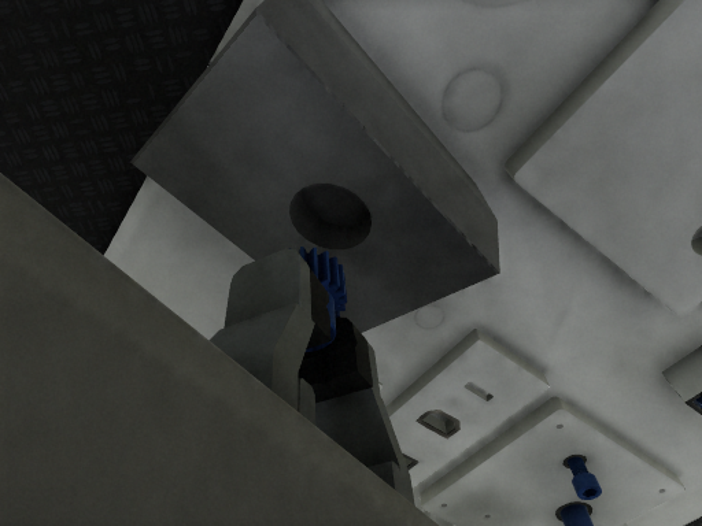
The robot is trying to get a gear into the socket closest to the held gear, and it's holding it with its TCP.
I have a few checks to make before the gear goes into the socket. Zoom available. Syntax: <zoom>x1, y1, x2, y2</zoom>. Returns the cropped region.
<zoom>220, 170, 430, 380</zoom>
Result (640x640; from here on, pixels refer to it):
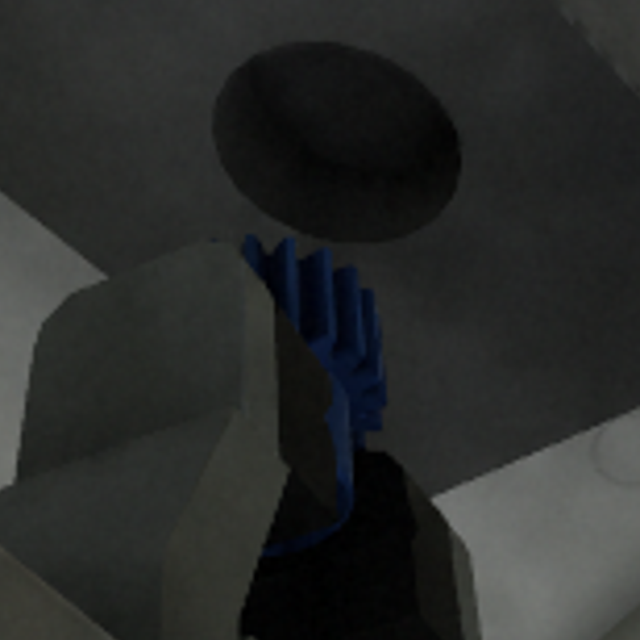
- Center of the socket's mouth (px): [335, 148]
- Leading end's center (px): [257, 322]
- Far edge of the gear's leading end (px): [232, 399]
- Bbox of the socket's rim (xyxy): [212, 41, 460, 243]
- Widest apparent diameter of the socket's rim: 255 px
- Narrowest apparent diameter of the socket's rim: 192 px
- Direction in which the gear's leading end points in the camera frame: [-0.08, -0.72, 0.69]
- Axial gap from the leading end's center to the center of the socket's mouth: 18.6 mm
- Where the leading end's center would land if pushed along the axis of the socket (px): [305, 190]
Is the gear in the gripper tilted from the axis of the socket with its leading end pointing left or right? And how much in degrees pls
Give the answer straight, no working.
Left, 15.0°
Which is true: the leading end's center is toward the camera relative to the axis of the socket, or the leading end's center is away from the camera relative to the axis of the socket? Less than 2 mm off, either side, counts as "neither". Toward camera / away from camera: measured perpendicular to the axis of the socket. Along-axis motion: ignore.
Away
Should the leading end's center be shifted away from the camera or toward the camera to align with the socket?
Toward
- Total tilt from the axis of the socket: 15.4°
